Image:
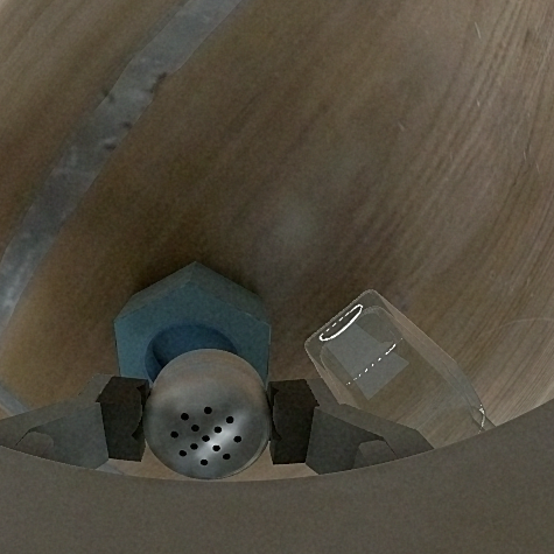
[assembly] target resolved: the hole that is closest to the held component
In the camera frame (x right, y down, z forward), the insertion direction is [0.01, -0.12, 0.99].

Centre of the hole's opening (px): (191, 365)
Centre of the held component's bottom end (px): (208, 402)
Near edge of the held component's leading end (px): (215, 349)
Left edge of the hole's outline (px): (144, 358)
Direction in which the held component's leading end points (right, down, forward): [0.00, 0.16, 0.99]
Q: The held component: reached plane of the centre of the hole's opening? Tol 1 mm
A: No
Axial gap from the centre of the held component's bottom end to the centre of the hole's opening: 24.7 mm
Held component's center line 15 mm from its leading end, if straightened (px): (207, 437)
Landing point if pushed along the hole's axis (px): (211, 359)
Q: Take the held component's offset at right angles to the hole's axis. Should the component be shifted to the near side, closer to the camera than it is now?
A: No
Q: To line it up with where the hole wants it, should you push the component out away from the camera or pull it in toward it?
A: Push out
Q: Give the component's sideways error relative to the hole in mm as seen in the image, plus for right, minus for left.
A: +6.6 mm
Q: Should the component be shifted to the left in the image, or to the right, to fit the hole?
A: It should be shifted to the left.
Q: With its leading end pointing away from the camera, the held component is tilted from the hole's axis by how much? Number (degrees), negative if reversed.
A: 16
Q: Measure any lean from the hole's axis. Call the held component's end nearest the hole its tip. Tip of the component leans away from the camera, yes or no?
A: Yes
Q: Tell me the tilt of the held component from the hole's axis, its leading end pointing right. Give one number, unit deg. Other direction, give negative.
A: 1
